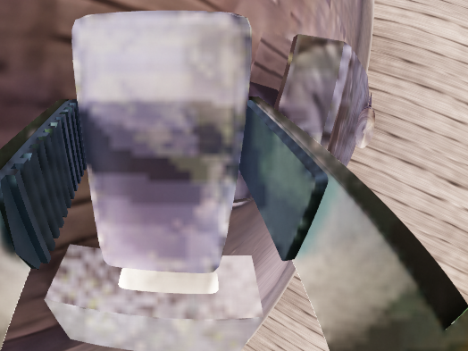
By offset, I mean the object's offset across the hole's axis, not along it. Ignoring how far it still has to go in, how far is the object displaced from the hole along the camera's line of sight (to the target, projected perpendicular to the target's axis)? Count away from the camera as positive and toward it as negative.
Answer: -13.4 mm
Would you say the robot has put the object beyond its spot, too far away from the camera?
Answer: No
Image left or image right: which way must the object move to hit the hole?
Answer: Image right
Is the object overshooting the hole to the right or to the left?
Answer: left
